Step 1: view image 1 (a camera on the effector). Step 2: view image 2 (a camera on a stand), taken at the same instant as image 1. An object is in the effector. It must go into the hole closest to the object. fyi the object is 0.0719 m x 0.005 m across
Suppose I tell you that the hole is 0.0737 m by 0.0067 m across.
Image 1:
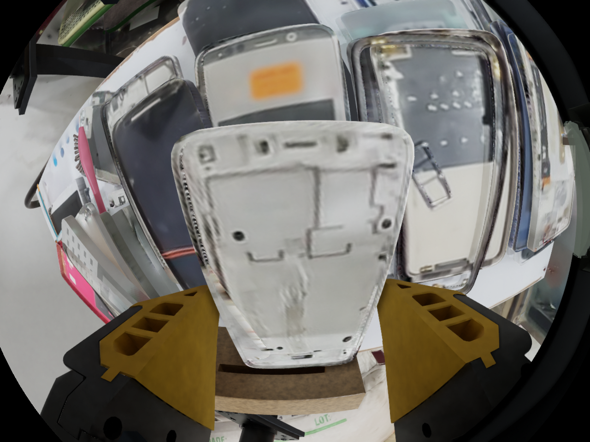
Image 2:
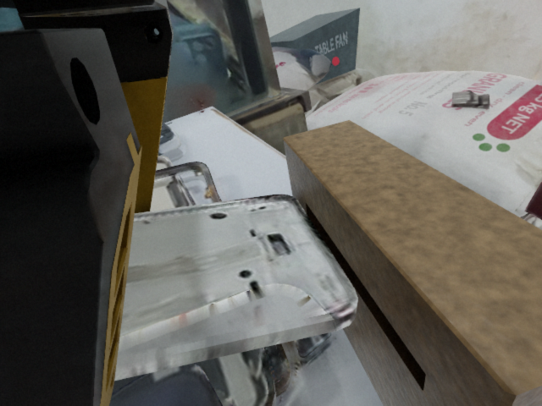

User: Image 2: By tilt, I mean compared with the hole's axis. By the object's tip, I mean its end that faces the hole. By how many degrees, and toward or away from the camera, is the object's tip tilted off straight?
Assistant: 5 degrees, away from the camera.

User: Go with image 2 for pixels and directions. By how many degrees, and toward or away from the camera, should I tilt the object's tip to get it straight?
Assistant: 5 degrees, toward the camera.

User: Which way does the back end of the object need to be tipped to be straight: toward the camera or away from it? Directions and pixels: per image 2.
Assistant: The back end needs to be tipped away from the camera.

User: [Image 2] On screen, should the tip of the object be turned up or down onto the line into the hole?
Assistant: up

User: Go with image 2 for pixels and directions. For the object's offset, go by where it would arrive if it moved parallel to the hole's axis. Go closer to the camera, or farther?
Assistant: Closer.

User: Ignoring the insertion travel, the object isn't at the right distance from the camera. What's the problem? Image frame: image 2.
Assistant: It's too far from the camera.

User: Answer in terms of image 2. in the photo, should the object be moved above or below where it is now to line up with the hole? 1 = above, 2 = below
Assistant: 2
